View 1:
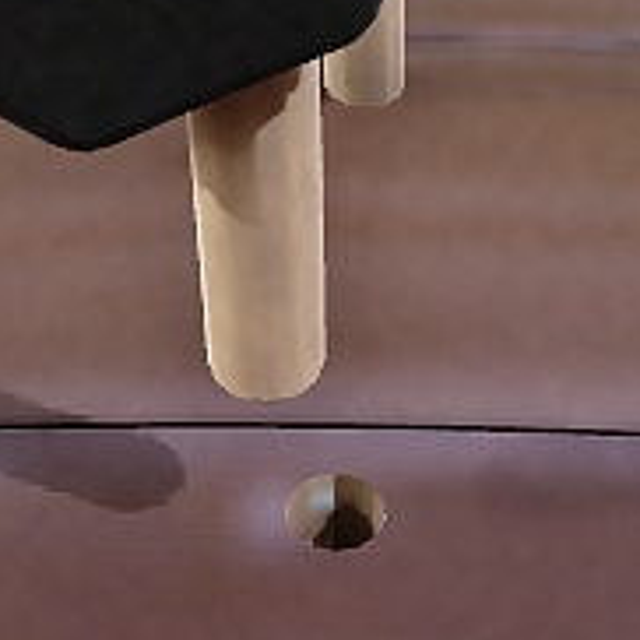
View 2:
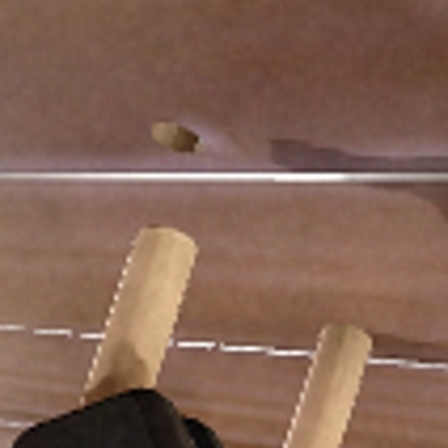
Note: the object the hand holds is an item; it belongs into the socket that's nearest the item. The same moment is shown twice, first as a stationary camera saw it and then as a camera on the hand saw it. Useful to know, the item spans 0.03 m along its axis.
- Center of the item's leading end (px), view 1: [266, 371]
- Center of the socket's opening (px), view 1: [335, 511]
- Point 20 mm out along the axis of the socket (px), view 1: [333, 221]
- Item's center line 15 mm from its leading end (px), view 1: [253, 107]
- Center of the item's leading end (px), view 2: [169, 236]
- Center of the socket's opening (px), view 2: [177, 138]
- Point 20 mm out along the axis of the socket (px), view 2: [104, 326]
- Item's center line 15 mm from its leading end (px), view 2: [118, 390]
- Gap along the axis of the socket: 10 mm
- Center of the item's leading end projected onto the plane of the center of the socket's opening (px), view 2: [206, 138]
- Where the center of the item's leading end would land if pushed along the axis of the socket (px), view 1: [273, 509]
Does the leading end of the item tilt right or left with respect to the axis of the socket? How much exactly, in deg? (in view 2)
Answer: Left, 2°
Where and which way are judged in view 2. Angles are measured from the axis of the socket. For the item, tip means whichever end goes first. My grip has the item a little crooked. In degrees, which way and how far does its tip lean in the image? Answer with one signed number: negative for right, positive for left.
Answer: 2°
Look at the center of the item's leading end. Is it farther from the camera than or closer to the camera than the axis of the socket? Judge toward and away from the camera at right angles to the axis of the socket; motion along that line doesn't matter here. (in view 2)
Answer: Closer
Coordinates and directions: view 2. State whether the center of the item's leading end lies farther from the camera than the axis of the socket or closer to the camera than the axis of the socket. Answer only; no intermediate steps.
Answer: Closer
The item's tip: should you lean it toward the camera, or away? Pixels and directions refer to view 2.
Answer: away
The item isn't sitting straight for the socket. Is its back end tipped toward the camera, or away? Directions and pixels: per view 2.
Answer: Away
